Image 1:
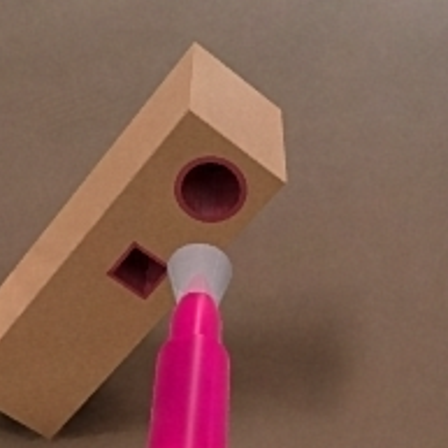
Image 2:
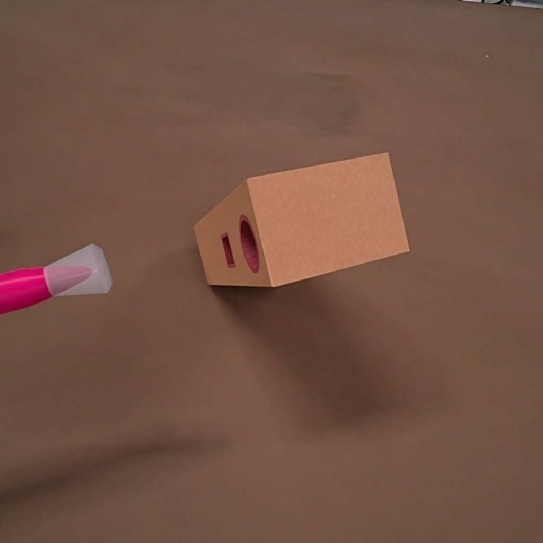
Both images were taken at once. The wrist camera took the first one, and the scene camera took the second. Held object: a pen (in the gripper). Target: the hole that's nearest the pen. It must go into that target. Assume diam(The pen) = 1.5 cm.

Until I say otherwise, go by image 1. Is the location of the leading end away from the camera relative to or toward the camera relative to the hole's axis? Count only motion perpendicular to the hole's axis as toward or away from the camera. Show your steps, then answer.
Image 1: leading end at (200, 265), hole at (210, 190)
Image 2: leading end at (107, 266), hole at (248, 244)
Let g be the gap along the axis, d the offset away from image 1's camera, and s the offset to the right in image 1
s ≈ -1.7 mm
In image 1 it looks 17.4 mm out along the axis: 0.45 g + 0.89 d + 0.01 s = 17.4
In image 2 it looks 41.7 mm out along the axis: 0.96 g + 0.21 d - 0.16 s = 41.7
Solving: g = 43.7 mm, d = -2.5 mm
Answer: toward
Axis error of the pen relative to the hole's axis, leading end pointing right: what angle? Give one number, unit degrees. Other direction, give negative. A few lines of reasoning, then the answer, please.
Leading end at (200, 265)
50 mm back along its center line: (190, 411)
If it were straight, that would be at (193, 397)
The difference has a component of 2.2 px left
At about 5.11 px/mm, that's 2.2 / 5.11 = 0.4 mm
Its back end leans asin(0.4 / 50) = 0° that way
Answer: 0
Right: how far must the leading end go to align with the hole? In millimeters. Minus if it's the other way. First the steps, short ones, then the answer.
Leading end at (200, 265), hole at (210, 190)
Gap along the axis ≈ 43.5 mm
Pushed straight in, it lands at (204, 181)
Its miss has a component of 6.6 px left
Scale that way ≈ 3.77 px/mm
Offset = 6.6 / 3.77 = 1.8 mm
Answer: +1.8
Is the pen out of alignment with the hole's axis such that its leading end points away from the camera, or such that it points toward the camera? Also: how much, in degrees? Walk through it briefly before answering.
If it were straight, the pen would be seen about 31° from end-on
It's seen about 35° from end-on
Its back end leans 35 - 31 = 4° away from the camera, so its leading end points toward the camera
Answer: toward, 4°
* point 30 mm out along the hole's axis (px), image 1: (208, 246)
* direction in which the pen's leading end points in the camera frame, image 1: [0.00, -0.66, 0.75]
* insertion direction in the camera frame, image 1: [-0.01, -0.61, 0.79]
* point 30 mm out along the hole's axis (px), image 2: (155, 265)
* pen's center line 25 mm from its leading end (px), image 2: (15, 290)
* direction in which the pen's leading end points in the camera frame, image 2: [0.93, -0.27, 0.24]
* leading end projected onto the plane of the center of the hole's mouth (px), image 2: (247, 235)
